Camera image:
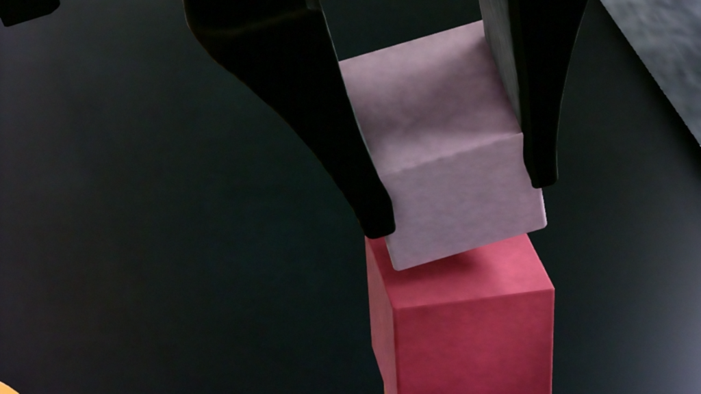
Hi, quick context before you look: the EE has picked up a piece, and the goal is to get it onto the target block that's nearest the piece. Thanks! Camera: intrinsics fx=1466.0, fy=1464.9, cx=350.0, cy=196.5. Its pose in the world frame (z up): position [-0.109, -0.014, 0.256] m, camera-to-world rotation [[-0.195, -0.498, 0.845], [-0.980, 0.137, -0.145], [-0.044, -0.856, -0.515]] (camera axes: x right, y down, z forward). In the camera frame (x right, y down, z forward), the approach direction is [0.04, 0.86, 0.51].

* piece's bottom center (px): (451, 192)
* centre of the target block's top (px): (455, 254)
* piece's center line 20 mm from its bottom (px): (438, 135)
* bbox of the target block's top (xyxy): [362, 205, 557, 310]
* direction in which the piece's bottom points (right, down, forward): [0.20, 0.61, 0.76]
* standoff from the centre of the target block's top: 14.2 mm
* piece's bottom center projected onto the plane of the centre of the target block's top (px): (452, 244)

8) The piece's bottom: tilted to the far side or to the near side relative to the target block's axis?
far side

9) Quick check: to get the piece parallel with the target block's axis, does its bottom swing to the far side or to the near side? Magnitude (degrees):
near side, 20°

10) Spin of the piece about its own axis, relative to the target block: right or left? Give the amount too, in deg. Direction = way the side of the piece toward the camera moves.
0°

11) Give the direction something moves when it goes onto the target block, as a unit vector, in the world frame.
[0.00, 0.00, -1.00]

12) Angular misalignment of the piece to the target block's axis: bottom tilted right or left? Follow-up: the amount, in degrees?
right, 8°

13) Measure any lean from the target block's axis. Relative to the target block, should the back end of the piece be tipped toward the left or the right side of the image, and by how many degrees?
Toward the right side, 8 degrees

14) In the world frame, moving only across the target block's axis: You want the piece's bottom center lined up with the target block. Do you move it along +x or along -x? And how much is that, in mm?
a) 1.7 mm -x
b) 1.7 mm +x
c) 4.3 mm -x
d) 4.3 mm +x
c

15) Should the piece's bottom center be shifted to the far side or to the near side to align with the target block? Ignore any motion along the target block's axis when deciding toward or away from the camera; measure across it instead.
near side

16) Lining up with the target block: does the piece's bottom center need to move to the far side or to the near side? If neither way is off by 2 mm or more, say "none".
near side

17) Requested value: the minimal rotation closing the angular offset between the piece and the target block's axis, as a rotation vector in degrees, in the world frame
[13, 18, 0]

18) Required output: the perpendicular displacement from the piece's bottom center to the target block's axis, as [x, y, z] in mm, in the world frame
[-4.3, 0.3, 0.0]

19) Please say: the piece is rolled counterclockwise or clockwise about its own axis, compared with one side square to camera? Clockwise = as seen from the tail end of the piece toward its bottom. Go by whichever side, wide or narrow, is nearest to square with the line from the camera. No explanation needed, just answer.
counterclockwise
